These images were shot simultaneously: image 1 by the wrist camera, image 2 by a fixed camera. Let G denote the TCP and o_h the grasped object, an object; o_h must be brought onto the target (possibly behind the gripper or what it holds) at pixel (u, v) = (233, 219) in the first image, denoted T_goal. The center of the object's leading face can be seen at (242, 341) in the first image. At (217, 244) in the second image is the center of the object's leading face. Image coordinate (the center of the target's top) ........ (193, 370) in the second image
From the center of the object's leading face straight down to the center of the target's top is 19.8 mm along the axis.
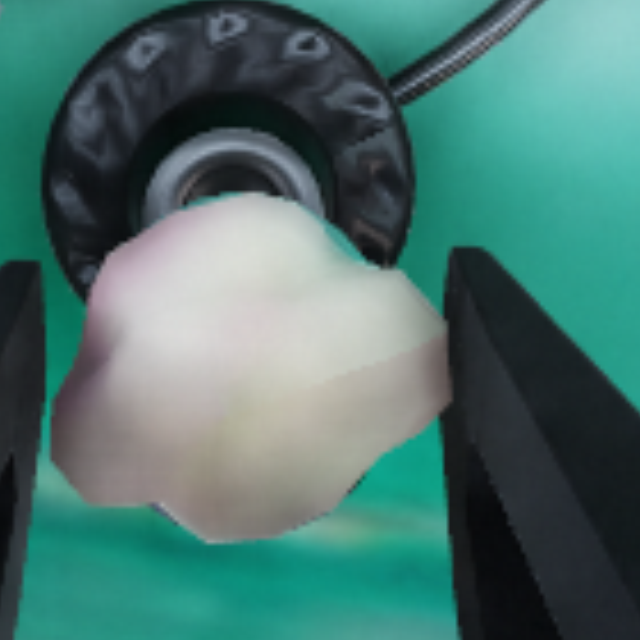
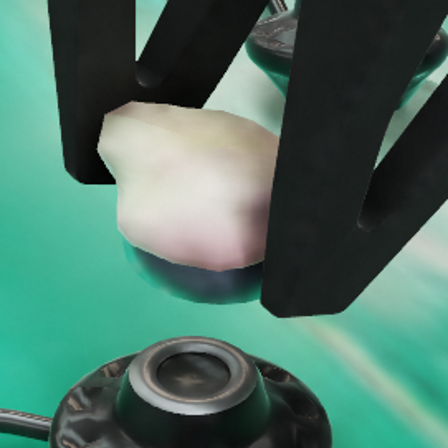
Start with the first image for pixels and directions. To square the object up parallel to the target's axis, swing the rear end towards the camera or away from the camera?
away
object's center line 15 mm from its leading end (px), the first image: (239, 414)
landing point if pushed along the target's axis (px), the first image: (233, 259)
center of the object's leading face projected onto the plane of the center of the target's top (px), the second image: (214, 359)
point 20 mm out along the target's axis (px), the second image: (195, 254)
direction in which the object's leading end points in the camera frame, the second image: [-0.13, 0.70, 0.70]
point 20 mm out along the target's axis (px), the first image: (242, 295)
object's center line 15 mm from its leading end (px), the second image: (219, 154)
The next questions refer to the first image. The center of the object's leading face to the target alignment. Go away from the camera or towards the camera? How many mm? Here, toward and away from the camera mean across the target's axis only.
towards, 4.0 mm
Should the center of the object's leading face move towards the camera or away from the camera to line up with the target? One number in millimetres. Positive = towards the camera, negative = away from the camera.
4.0
